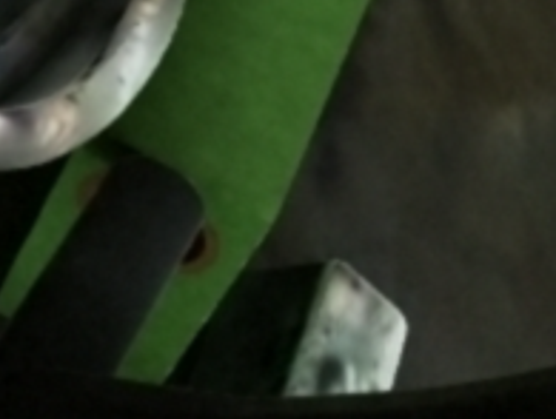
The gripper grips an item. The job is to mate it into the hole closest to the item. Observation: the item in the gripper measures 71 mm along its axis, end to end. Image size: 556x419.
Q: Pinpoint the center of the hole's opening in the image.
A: [147, 222]

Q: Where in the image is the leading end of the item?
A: [164, 183]

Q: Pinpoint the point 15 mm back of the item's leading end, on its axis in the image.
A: [99, 290]

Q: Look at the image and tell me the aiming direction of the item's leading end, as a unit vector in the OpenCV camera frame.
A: [0.45, -0.61, 0.66]

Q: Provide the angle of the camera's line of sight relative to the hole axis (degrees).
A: 54

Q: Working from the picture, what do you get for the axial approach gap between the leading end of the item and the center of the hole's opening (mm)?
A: 1.3

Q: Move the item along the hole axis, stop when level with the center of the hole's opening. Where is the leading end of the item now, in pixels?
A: [168, 175]

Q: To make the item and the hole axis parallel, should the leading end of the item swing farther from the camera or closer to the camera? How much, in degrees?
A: 4° farther

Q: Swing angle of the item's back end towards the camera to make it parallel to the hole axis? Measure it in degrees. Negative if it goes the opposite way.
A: +4

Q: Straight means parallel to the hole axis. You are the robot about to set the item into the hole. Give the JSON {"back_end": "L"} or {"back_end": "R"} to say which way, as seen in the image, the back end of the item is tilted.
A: {"back_end": "L"}

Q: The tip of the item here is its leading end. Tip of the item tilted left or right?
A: Right

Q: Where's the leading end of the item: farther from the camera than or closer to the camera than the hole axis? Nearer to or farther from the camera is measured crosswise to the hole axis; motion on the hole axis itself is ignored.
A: closer

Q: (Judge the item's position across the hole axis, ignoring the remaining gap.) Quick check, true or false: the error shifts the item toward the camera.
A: True
